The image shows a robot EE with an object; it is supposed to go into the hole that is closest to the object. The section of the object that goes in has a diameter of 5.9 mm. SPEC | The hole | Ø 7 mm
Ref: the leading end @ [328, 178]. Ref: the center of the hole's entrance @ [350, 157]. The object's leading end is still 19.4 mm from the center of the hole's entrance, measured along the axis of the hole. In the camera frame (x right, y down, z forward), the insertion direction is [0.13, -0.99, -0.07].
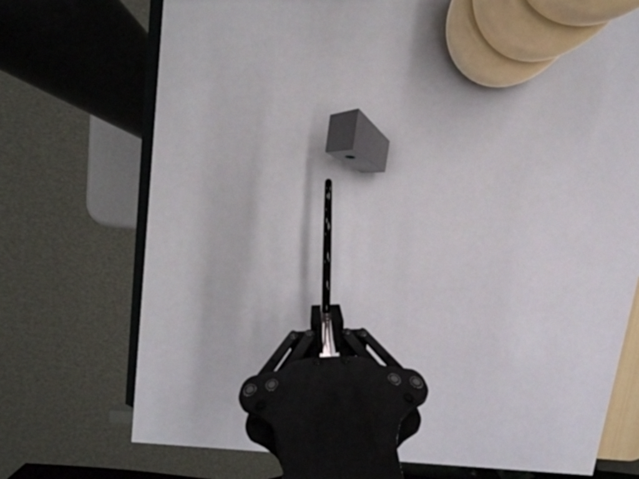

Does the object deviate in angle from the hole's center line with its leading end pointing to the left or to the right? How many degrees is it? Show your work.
Leading end at [328, 178]
50 mm back along its center line: [327, 246]
If it were straight, that would be at [319, 246]
The difference has a component of 8.0 px to the right
At about 1.34 px/mm, that's 8.0 / 1.34 = 6.0 mm
Its rear end leans asin(6.0 / 50) = 7° that way, so its leading end points to the left
=> 7 degrees left
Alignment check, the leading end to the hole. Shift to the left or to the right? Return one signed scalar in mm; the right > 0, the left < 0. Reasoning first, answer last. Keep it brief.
Leading end at [328, 178], hole at [350, 157]
Gap along the axis ≈ 19.4 mm
Pushed straight in, it lands at [332, 151]
Its miss has a component of 18.5 px to the left
Scale that way ≈ 1.36 px/mm
Offset = 18.5 / 1.36 = 13.6 mm
=> 13.6
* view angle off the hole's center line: 73 degrees
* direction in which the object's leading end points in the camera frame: [0.01, -1.00, -0.09]
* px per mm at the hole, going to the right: 1.3
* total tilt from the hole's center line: 7 degrees
